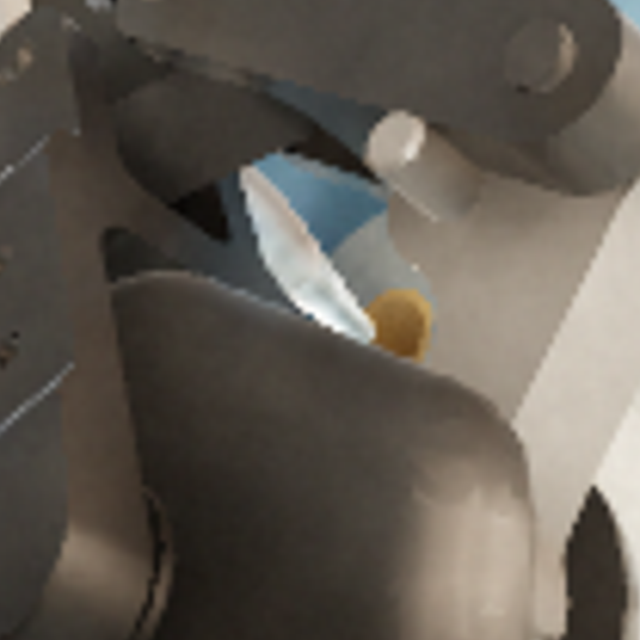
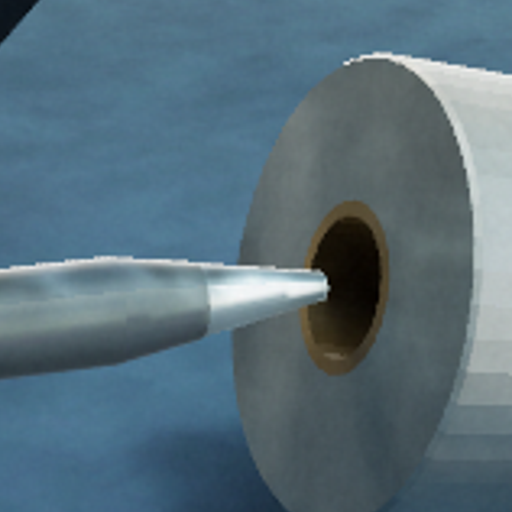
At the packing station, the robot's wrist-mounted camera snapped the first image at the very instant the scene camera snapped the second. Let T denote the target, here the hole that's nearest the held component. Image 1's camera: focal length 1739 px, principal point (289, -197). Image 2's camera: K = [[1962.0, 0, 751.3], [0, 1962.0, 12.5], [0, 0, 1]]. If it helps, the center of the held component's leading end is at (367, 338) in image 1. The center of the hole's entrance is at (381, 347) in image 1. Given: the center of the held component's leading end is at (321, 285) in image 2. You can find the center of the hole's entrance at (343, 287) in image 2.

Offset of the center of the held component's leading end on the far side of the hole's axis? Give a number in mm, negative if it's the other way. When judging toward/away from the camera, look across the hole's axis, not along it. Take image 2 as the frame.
-0.2

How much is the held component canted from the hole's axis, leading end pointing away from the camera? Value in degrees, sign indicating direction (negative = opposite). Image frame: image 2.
-5.7

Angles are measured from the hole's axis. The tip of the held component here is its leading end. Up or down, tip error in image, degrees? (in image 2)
Up 11.0°

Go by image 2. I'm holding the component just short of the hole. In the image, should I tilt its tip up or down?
Down

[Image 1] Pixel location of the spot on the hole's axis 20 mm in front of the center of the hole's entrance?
(274, 262)

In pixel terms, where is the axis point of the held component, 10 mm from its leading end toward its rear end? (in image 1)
(314, 285)

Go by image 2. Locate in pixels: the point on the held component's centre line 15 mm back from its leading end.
(169, 304)

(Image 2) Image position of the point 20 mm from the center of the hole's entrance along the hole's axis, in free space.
(149, 270)

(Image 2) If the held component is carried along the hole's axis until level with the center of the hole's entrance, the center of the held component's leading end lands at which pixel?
(344, 287)

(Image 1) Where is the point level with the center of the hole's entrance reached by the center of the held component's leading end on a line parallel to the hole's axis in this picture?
(380, 348)
